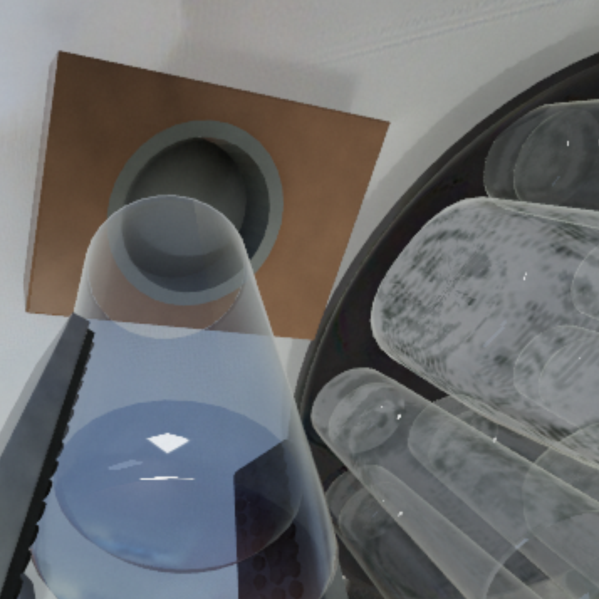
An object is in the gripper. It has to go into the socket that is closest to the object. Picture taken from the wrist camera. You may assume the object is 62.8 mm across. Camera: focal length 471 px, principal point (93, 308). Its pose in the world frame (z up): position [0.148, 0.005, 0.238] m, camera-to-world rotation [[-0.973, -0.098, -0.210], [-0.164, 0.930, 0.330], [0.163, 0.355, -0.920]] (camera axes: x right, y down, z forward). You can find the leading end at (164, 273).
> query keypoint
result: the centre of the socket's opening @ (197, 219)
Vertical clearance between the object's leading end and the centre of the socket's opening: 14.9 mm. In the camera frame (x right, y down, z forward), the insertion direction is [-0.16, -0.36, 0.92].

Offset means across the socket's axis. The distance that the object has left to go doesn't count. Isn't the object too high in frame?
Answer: No
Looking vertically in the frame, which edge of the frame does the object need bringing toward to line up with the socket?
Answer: The top edge
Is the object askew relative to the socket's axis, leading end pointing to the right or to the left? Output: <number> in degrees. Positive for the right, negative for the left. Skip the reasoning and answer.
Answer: +16
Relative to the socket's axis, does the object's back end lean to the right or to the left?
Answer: Left
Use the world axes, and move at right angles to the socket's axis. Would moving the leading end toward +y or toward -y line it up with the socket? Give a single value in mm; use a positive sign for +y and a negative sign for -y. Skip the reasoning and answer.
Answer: -20.7
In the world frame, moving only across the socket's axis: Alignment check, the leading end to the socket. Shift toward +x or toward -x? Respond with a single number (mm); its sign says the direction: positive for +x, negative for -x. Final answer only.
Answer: -14.5
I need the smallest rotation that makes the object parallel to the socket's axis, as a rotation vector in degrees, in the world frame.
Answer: [11, -14, 0]
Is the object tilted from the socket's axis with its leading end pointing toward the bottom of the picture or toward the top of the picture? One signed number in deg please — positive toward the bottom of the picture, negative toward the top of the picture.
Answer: -8
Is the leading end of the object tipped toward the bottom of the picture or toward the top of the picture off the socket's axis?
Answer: Up
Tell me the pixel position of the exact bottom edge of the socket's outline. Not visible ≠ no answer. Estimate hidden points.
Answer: (191, 292)
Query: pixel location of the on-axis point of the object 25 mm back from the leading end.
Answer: (165, 303)
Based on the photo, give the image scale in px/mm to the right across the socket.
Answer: 2.3
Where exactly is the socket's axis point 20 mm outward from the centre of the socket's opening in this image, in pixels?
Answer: (216, 228)
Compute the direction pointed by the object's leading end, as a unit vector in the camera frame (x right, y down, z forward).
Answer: [0.11, -0.49, 0.87]
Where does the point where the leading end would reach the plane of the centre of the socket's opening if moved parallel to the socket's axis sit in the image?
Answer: (153, 263)
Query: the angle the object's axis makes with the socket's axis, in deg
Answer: 18
